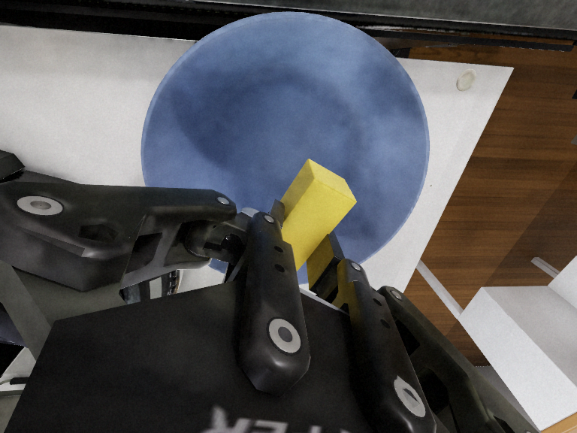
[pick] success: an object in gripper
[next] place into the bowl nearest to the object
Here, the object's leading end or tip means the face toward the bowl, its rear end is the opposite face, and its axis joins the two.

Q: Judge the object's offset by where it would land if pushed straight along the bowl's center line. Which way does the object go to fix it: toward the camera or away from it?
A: Toward the camera, 18.5 mm.

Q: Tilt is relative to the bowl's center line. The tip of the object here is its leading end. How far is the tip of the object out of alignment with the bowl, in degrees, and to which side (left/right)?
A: 2 degrees, right

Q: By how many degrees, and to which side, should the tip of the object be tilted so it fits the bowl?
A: 2° to the left

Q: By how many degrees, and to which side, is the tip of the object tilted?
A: 2° to the right
